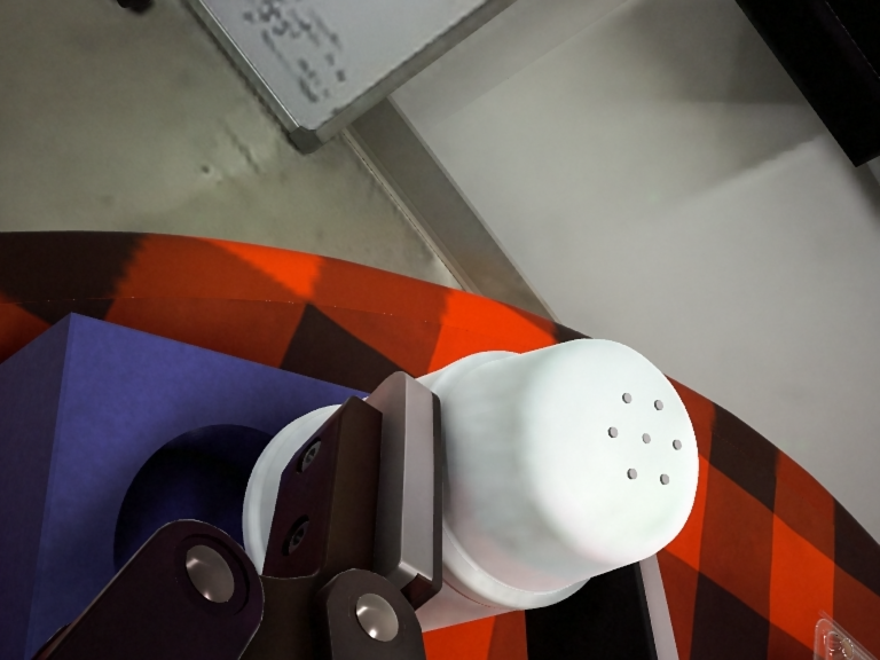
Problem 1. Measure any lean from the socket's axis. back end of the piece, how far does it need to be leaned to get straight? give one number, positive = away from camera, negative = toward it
+8°
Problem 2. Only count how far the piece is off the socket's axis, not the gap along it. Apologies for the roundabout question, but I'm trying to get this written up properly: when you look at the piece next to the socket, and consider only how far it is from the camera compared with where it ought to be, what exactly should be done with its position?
Move it closer to the camera
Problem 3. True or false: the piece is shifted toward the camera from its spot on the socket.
False
